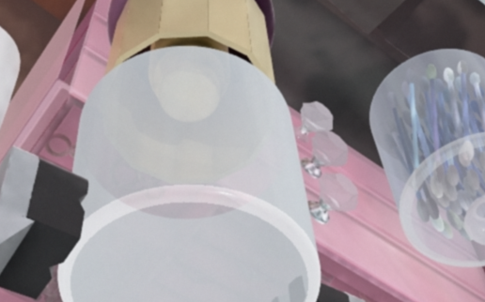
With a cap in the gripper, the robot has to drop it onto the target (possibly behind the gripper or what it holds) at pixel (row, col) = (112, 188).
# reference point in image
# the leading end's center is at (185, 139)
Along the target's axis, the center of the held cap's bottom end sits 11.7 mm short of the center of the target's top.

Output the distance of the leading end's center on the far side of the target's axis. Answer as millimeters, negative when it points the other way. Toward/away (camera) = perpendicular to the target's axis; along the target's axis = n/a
0.4
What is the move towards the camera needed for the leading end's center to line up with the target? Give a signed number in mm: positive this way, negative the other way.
0.4
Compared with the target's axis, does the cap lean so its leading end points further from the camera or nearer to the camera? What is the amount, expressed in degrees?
nearer, 5 deg
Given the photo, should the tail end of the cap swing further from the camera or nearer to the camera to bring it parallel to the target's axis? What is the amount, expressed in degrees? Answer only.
nearer, 5 deg
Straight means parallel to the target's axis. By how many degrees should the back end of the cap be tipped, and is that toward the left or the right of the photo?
2°, toward the left.
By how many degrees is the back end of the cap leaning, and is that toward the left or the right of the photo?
2°, toward the right.
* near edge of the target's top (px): (192, 28)
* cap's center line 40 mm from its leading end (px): (186, 266)
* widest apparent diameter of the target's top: 177 px
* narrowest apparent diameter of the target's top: 153 px
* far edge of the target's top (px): (185, 185)
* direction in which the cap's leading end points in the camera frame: [0.01, -0.64, 0.77]
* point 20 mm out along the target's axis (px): (186, 158)
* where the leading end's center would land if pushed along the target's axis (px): (186, 114)
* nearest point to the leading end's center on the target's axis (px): (187, 138)
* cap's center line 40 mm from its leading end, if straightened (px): (180, 253)
